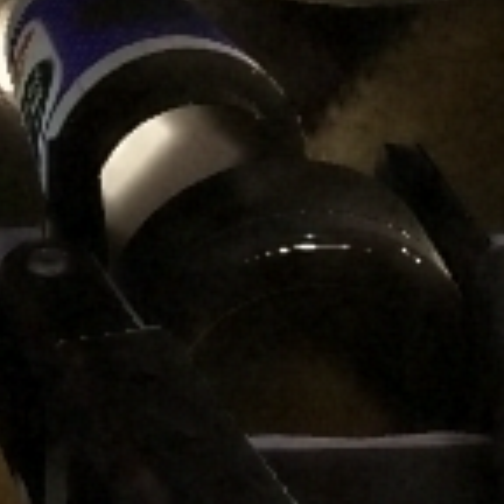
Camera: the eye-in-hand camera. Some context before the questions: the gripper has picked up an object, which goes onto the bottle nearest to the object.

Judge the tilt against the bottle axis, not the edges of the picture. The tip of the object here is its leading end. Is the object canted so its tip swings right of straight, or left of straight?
Right
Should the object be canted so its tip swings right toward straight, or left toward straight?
Left
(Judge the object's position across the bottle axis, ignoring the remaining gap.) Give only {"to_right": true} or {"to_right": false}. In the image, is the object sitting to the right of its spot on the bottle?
{"to_right": true}
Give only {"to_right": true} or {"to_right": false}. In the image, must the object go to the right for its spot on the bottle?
{"to_right": false}
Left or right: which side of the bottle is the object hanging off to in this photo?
right
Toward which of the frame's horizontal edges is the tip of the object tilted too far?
Toward the top edge
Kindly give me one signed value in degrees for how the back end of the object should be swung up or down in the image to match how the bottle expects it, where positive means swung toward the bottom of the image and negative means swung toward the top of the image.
-6°
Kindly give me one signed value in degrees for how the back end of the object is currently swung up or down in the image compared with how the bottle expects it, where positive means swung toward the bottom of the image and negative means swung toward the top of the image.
+6°
